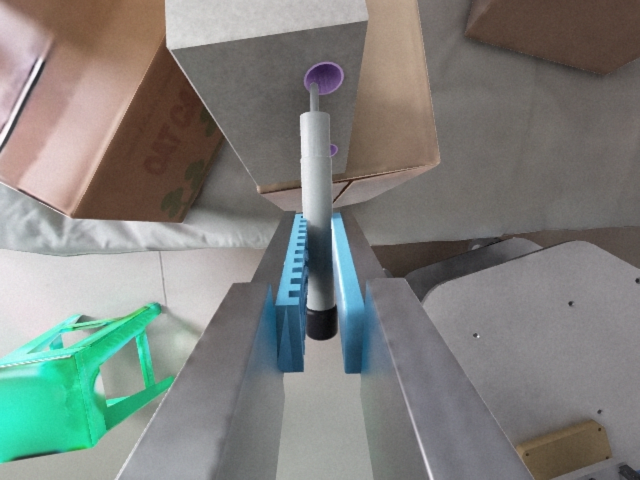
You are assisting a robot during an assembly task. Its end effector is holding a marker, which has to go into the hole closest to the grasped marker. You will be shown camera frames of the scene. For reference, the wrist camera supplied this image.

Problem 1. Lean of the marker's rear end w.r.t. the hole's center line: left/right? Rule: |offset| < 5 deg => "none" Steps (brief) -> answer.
Leading end at (313, 82)
50 mm back along its center line: (319, 247)
If it were straight, that would be at (341, 245)
The difference has a component of 26.6 px left
At about 3.4 px/mm, that's 26.6 / 3.4 = 7.8 mm
Its rear end leans asin(7.8 / 50) = 9° that way, so its leading end points right
Final answer: Left
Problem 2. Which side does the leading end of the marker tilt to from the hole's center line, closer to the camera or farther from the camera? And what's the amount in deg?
20 deg closer
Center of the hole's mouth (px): (323, 79)
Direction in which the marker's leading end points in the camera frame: [-0.03, -0.99, -0.15]
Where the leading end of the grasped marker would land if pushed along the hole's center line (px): (313, 82)
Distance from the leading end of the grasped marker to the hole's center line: 3.0 mm
